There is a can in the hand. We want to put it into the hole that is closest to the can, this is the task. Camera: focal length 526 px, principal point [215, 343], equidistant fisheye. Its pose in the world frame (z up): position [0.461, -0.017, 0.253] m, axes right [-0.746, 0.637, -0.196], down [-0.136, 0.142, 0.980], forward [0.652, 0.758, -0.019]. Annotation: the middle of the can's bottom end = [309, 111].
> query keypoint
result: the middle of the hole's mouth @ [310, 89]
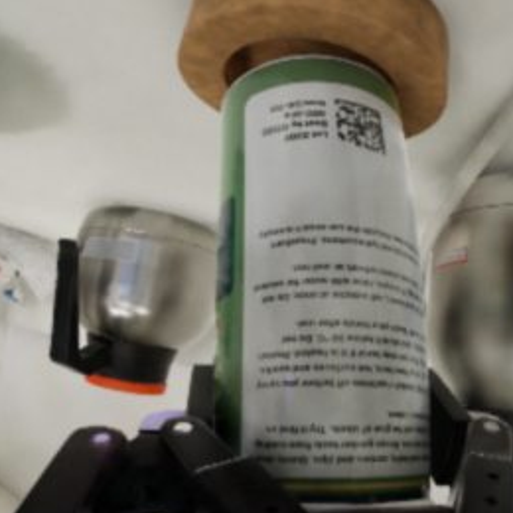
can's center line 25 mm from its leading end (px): [313, 167]
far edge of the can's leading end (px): [304, 156]
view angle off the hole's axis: 60°
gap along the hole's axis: 9.4 mm
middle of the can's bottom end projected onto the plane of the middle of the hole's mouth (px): [313, 89]
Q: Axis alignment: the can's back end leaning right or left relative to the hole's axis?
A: right
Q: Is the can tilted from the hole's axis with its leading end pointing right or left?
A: left
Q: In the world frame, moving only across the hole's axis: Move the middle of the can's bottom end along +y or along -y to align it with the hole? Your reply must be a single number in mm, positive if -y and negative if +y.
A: 0.8
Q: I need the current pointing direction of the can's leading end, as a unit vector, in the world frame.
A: [0.25, 0.04, -0.97]
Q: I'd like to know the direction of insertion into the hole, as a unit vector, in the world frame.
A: [0.00, 0.00, -1.00]
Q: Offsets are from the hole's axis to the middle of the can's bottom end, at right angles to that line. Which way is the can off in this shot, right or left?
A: It's off to the right.
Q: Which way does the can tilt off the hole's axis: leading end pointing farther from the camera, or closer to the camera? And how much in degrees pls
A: 10° farther
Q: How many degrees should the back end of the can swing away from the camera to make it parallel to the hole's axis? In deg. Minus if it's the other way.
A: 10
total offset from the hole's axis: 1.1 mm
